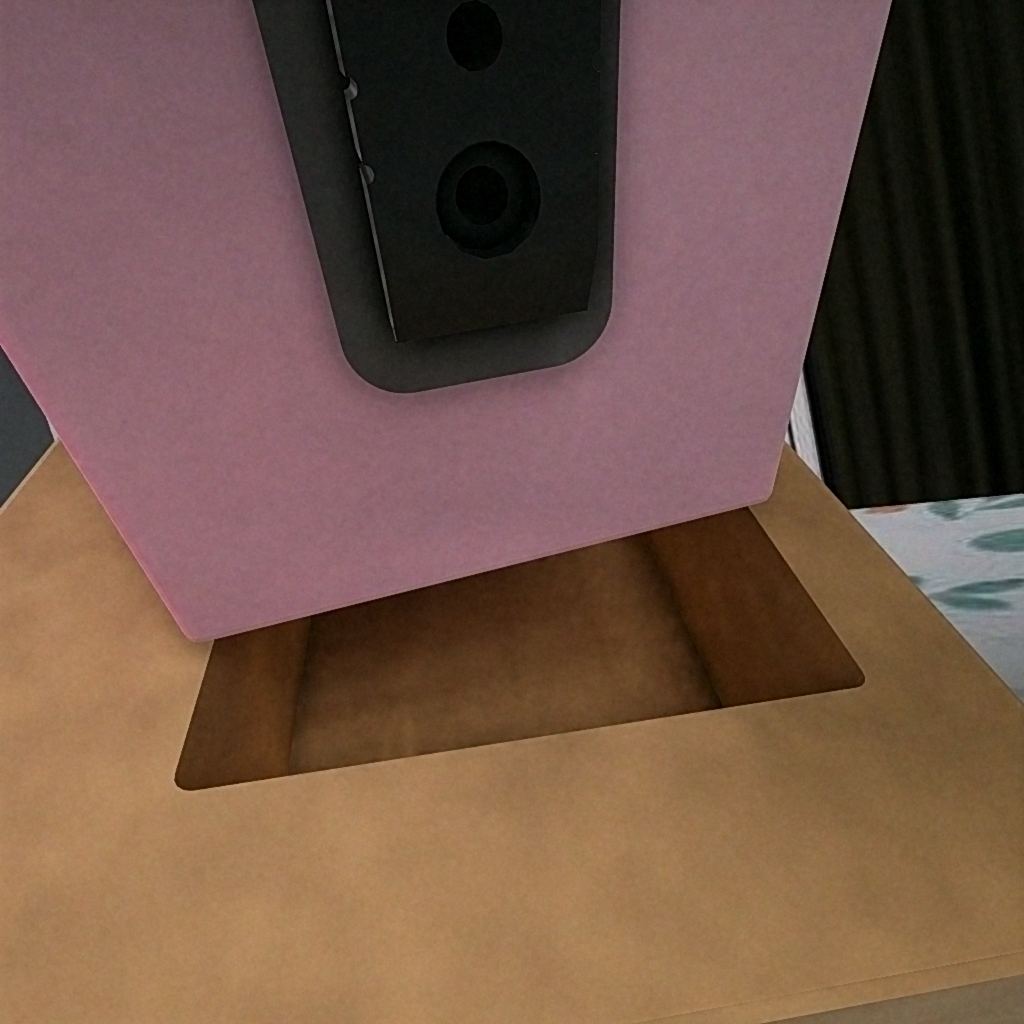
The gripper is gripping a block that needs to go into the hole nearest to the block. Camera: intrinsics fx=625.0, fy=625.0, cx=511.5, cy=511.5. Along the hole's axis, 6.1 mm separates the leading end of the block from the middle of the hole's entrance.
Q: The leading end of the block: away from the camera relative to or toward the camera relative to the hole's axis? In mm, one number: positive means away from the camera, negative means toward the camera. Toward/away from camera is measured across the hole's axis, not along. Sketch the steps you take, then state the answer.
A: Leading end at (453,422), hole at (502,512)
Gap along the axis ≈ 6.1 mm
Pushed straight in, it lands at (455,454)
Its miss has a component of 58.9 px away from the camera
Scale that way ≈ 3.78 px/mm
Offset = 58.9 / 3.78 = 15.6 mm
So: +15.6
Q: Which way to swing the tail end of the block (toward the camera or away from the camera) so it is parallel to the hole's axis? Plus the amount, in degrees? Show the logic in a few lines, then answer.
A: If it were straight, the block would be seen about 60° from end-on
It's seen about 60° from end-on
Its tail end leans 60 - 60 = 0°
So: 0°
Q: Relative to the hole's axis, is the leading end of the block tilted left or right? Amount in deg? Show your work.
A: Leading end at (453,422)
10 mm back along its center line: (444,363)
If it were straight, that would be at (449,363)
The difference has a component of 5.4 px left
At about 6.79 px/mm, that's 5.4 / 6.79 = 0.8 mm
Its tail end leans asin(0.8 / 10) = 5° that way, so its leading end points right
So: Right, 5°
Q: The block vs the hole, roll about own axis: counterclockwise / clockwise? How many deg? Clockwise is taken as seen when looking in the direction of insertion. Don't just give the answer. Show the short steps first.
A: Across its leading end, its midline runs from (227,466) to (659,382)
Matched to the hole, that would run from (230,454) to (667,392)
So it's rolled about 6° counterclockwise
So: Counterclockwise, 6°
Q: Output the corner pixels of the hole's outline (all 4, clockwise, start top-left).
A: (282,406), (659,380), (885,697), (169,791)
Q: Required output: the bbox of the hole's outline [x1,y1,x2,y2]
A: [169, 380, 885, 791]
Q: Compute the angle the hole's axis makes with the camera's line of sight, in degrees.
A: 51°
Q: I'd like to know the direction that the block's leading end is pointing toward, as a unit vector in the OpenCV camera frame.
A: [0.08, 0.78, 0.62]
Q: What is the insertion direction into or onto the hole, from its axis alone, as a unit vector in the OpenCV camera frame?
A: [0.00, 0.78, 0.62]
